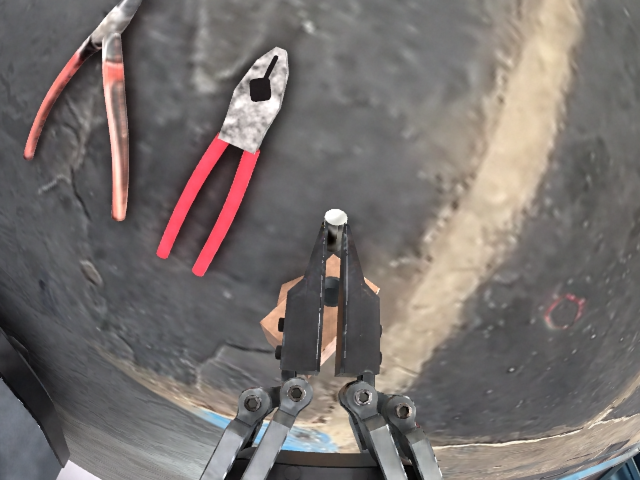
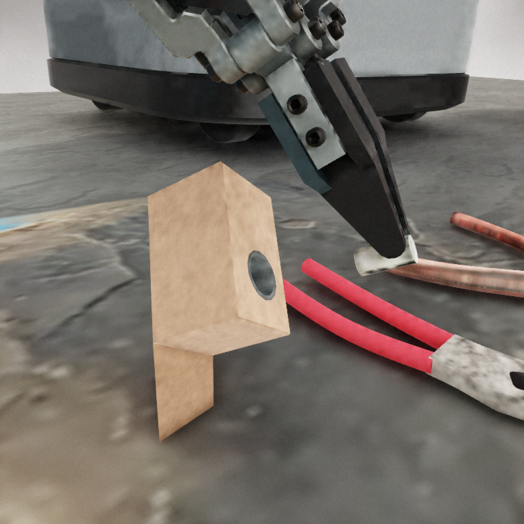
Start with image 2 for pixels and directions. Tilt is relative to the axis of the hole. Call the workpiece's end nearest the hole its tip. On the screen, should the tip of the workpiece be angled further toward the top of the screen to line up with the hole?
No
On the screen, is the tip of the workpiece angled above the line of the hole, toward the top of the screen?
Yes
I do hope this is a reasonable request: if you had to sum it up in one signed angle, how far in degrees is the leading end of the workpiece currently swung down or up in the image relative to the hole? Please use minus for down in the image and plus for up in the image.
+3°
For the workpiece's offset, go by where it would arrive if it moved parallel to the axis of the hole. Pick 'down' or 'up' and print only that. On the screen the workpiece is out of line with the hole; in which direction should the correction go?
up
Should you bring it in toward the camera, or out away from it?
In toward the camera
